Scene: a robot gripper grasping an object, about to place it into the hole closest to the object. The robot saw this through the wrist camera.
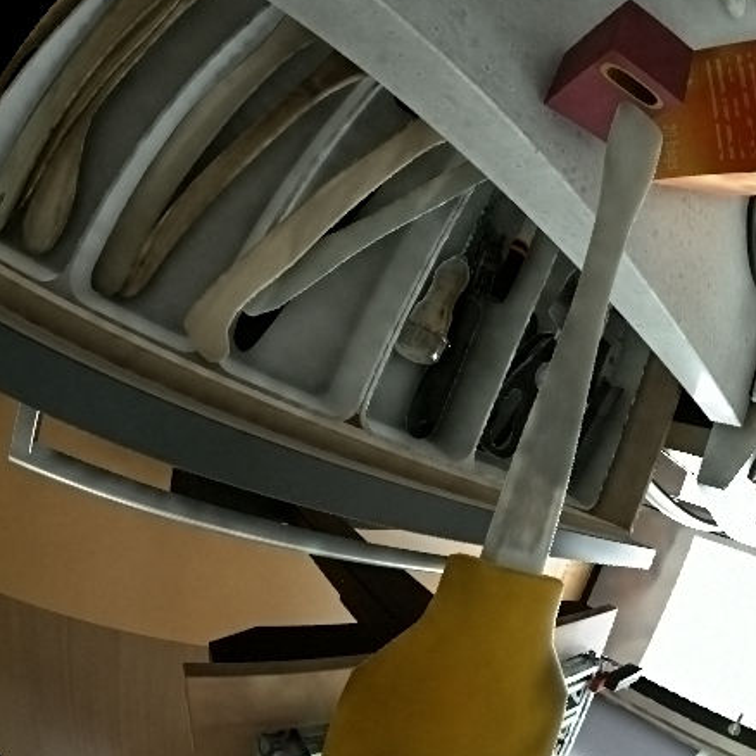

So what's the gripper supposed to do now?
Swing the object's back end 13.9 deg away from the camera, pivoting on its leading end. Shift the object 6.6 mm left and 7.0 mm towards the camera. Then slide it straight in.
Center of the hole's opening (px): (632, 86)
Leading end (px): (642, 117)
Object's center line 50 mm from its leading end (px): (620, 199)
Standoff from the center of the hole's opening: 8.9 mm
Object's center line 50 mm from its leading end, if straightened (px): (615, 220)
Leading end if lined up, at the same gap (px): (628, 101)
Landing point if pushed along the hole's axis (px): (646, 102)
